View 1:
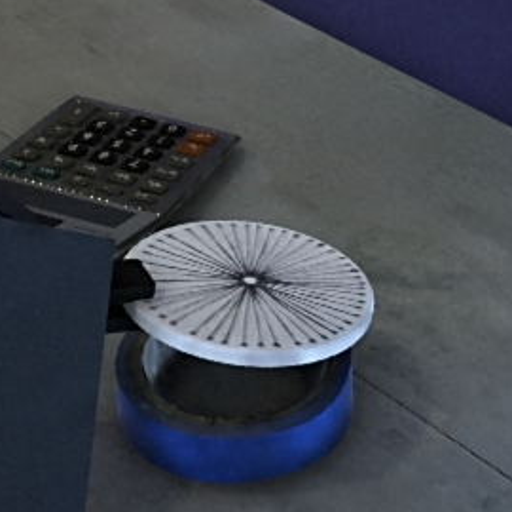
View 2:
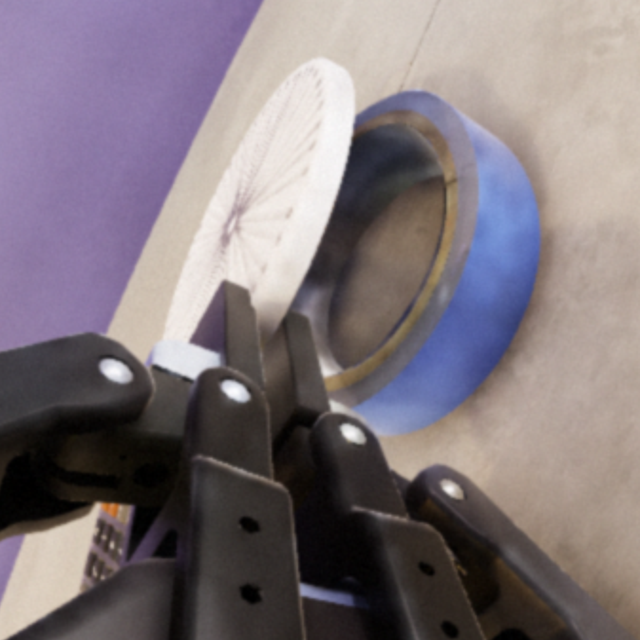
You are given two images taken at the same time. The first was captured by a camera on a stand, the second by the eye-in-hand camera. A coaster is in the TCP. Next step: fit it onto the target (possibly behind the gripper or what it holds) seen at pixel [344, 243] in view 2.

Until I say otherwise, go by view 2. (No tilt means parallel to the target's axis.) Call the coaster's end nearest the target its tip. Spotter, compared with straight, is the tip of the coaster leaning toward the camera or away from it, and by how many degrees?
Toward the camera, 10°

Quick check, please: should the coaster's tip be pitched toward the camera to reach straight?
No

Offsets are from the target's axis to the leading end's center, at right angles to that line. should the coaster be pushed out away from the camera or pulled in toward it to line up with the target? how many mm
pulled in toward the camera, 13.1 mm

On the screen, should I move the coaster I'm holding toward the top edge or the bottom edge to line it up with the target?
top
